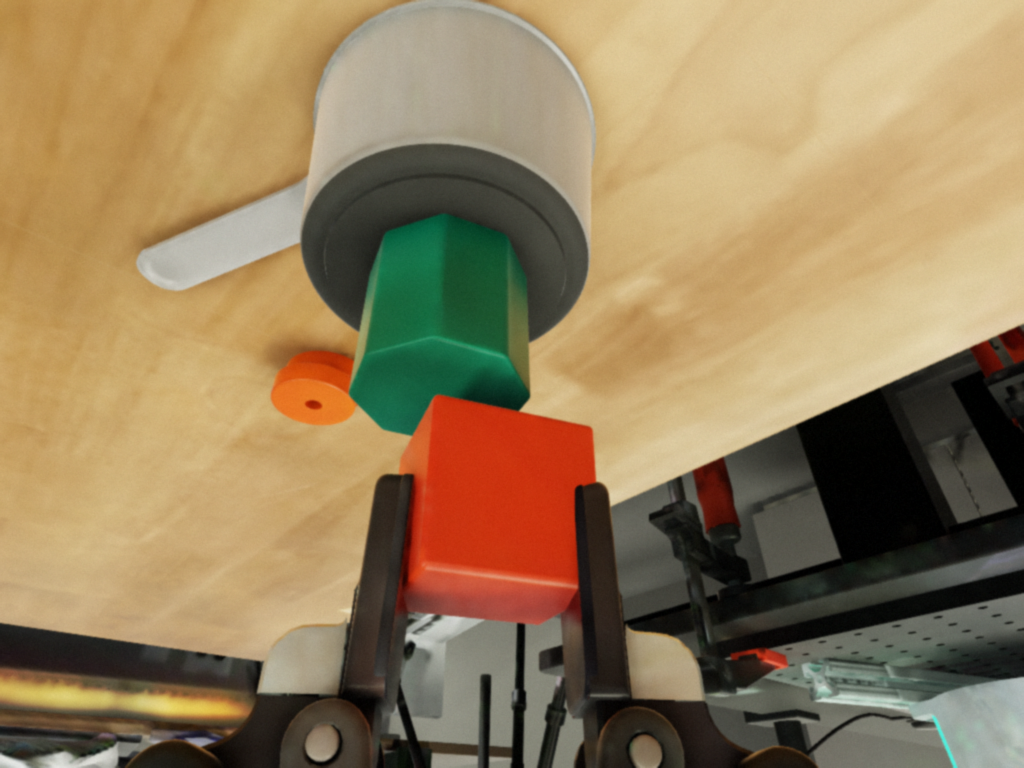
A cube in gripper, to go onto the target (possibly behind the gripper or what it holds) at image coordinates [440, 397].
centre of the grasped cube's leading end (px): [493, 440]
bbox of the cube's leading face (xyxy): [399, 389, 595, 480]
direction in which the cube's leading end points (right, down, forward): [0.01, -0.83, 0.56]
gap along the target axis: 10.8 mm
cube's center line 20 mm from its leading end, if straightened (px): [492, 531]
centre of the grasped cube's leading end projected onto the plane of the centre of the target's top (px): [493, 398]

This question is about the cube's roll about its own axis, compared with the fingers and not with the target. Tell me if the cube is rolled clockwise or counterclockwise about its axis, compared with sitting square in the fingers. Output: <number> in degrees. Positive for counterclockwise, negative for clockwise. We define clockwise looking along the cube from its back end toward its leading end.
-17.0
